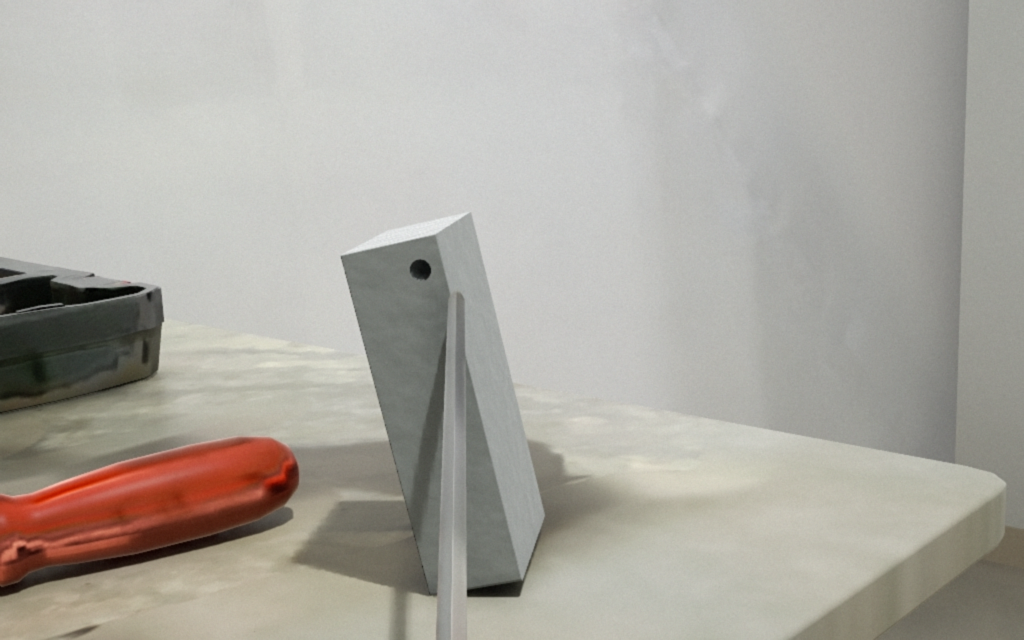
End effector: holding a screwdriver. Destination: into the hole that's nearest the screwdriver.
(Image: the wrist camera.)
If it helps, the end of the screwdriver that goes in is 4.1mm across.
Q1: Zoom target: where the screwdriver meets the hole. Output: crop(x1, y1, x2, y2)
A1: crop(370, 200, 530, 360)
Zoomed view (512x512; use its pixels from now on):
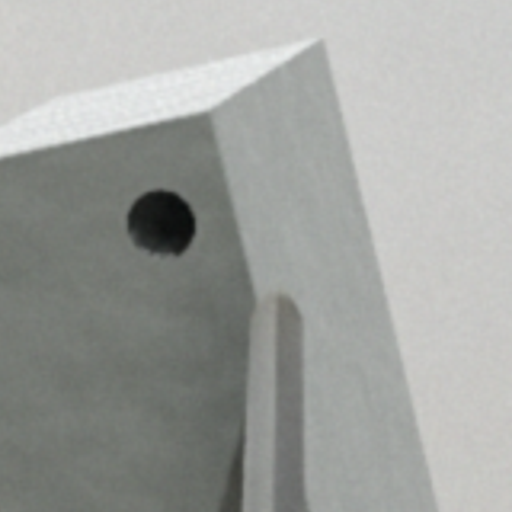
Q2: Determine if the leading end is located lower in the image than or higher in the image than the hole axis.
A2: Lower
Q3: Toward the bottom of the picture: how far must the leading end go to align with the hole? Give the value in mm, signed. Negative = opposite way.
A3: -5.1
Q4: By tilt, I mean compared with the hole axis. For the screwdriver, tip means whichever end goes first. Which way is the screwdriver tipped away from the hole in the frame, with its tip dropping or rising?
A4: rising
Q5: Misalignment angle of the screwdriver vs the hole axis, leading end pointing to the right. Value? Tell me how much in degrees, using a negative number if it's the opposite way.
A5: -11
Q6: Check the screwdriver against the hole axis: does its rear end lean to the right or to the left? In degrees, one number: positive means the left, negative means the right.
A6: -11
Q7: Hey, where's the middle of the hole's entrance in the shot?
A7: (161, 224)
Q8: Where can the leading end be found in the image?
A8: (277, 296)
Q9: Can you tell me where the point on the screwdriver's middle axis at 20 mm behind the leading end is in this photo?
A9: (275, 384)
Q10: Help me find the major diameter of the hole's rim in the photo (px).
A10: 71
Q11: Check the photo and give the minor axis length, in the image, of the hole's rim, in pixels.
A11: 66
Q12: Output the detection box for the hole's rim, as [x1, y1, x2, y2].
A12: [127, 189, 195, 259]
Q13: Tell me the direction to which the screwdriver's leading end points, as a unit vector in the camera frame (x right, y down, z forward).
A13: [-0.04, -0.33, 0.94]
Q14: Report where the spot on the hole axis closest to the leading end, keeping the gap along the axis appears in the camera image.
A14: (156, 228)
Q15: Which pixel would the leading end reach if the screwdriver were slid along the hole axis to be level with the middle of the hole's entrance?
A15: (281, 292)
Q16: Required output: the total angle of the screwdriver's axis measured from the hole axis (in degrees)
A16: 13
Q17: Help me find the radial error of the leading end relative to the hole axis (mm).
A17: 10.6
